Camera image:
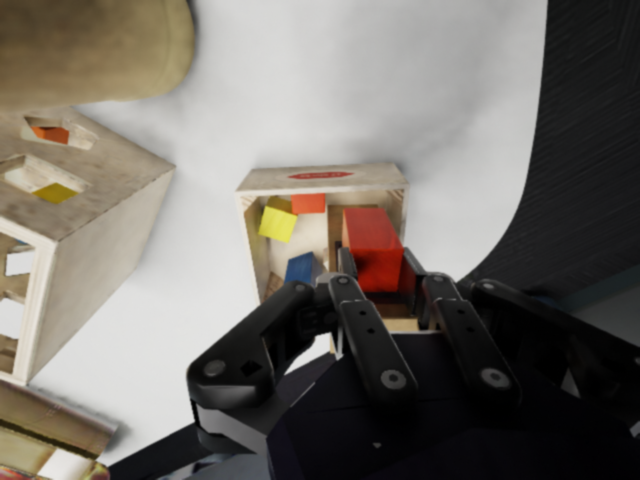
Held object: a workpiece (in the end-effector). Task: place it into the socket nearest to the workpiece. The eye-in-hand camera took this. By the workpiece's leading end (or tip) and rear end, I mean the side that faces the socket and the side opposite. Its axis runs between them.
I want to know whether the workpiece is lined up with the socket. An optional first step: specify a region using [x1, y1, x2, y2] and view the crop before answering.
[290, 220, 410, 340]
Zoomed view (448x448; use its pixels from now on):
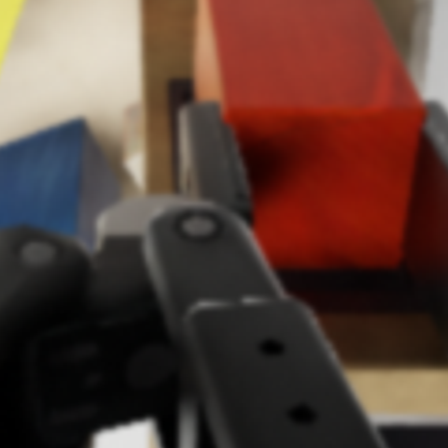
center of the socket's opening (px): x=279, y=177
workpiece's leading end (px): x=285, y=168
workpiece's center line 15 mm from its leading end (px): x=291, y=93
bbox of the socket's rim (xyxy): [181, 89, 409, 292]
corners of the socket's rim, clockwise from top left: x=181, y=91, x=341, y=89, x=409, y=290, x=198, y=292
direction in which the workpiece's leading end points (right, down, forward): [0.00, 0.88, 0.48]
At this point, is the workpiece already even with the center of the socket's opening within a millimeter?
yes
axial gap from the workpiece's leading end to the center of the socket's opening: 1 mm
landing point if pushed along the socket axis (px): x=284, y=171
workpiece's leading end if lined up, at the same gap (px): x=280, y=173
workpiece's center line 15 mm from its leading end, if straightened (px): x=289, y=94
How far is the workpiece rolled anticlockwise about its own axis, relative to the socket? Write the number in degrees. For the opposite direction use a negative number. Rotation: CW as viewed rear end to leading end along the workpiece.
0.4
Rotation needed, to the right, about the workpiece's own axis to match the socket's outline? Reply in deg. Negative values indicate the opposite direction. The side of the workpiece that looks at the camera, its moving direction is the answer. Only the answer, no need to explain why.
-0.4
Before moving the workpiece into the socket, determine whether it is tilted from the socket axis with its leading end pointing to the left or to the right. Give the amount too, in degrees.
1.2° left
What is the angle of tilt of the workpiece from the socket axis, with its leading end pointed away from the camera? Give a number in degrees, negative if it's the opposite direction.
-1.1
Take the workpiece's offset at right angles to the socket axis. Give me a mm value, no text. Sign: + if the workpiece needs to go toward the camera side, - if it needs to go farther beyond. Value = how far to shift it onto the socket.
2
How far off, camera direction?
2 mm too far from the camera.
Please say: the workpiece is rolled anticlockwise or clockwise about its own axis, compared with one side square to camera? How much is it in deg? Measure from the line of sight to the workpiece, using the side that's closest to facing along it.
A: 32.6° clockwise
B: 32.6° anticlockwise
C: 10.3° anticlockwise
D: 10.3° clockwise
C
